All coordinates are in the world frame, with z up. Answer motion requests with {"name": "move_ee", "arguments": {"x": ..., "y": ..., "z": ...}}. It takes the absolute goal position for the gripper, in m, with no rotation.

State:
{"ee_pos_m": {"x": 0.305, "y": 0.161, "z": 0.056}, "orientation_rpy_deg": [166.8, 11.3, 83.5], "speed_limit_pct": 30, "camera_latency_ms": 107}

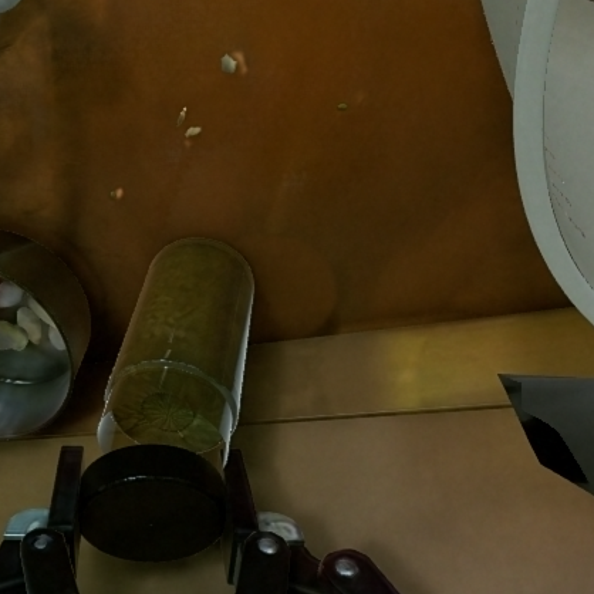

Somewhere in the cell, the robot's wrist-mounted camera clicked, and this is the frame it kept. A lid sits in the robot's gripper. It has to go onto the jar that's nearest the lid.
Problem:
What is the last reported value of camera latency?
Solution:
107 ms
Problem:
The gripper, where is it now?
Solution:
{"x": 0.305, "y": 0.161, "z": 0.056}
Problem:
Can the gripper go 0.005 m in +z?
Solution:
{"name": "move_ee", "arguments": {"x": 0.305, "y": 0.161, "z": 0.061}}
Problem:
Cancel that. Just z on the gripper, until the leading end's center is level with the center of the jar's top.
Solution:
{"name": "move_ee", "arguments": {"x": 0.305, "y": 0.161, "z": 0.037}}
